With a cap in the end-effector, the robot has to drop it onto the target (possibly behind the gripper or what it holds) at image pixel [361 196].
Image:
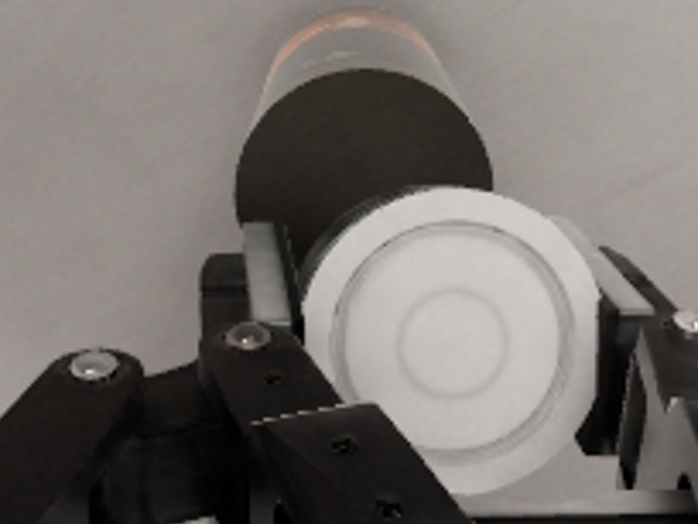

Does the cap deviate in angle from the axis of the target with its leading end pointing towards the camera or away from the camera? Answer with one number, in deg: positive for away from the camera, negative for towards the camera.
12
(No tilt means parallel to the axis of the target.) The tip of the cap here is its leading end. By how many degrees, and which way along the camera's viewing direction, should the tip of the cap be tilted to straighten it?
12° toward the camera
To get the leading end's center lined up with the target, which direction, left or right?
Left
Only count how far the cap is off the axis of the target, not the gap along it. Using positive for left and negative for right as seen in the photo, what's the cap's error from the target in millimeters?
-7 mm
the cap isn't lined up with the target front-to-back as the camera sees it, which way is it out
back, away from the camera
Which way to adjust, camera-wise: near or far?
Near.
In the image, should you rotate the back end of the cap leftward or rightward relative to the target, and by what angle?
Leftward, 11°
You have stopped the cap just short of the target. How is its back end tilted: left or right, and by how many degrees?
Right, 11°
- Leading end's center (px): (428, 327)
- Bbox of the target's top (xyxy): [235, 69, 492, 313]
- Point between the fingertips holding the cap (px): (394, 269)
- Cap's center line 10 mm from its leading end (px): (447, 340)
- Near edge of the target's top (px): (343, 69)
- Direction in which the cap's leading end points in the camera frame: [-0.02, -0.07, 1.00]
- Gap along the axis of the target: 20 mm
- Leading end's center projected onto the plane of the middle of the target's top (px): (418, 276)
